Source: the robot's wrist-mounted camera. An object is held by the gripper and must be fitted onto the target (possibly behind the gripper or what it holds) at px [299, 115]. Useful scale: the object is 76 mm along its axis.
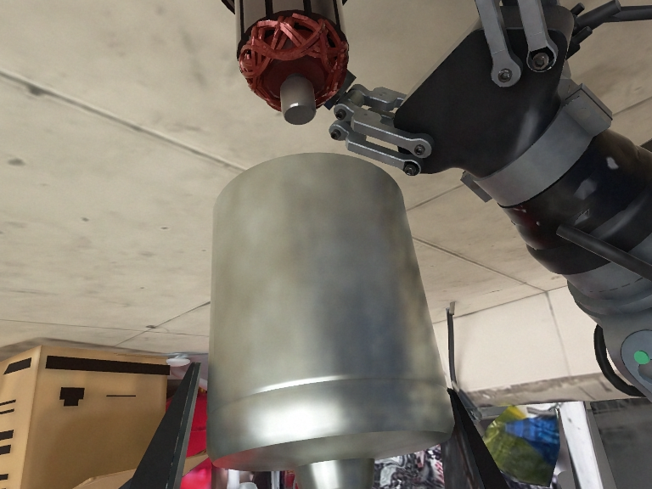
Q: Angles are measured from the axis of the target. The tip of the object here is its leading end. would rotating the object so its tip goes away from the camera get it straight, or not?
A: no
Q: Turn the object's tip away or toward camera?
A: toward
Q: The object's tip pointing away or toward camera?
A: away
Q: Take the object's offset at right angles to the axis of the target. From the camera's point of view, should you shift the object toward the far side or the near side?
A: The near side
